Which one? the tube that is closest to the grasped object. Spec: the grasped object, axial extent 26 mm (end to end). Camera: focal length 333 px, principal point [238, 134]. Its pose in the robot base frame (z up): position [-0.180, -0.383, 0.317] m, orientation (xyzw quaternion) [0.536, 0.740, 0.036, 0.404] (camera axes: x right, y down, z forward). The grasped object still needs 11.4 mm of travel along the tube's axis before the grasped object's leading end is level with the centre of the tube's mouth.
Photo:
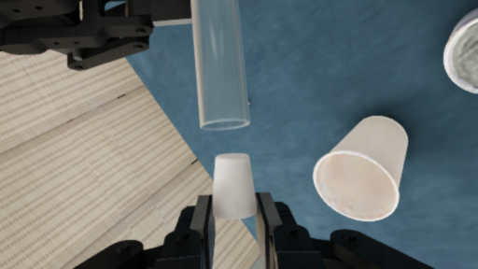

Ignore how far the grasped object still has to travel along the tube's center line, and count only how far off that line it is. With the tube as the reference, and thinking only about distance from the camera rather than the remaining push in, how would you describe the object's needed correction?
Closer to the camera

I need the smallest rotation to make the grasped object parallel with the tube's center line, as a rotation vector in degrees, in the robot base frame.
[0, -9, 10]

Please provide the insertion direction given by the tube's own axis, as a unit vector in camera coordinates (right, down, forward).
[-0.09, -0.98, 0.15]

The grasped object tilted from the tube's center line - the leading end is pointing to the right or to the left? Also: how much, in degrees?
right, 3°

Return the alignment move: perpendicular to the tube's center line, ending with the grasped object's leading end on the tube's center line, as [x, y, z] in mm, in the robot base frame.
[-8.9, 2.6, 8.3]

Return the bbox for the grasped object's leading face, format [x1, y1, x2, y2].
[215, 152, 249, 158]

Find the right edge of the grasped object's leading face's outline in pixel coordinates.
[249, 154]

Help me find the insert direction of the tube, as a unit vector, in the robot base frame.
[-0.65, -0.55, -0.53]

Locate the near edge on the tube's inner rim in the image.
[224, 121]

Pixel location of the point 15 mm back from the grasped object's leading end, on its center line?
[233, 188]

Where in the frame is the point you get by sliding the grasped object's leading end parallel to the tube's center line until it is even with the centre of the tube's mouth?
[230, 130]

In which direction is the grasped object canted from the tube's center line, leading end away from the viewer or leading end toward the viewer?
toward

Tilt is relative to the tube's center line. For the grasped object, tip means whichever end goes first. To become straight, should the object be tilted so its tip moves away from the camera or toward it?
It should be tilted so its tip moves away from the camera.

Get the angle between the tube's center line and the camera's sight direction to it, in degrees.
80°

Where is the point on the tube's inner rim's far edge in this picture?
[225, 129]

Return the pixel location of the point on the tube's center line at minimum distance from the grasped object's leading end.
[227, 153]

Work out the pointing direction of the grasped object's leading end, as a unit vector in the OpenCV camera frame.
[-0.03, -1.00, -0.08]

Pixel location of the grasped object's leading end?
[232, 155]

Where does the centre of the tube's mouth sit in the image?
[225, 126]
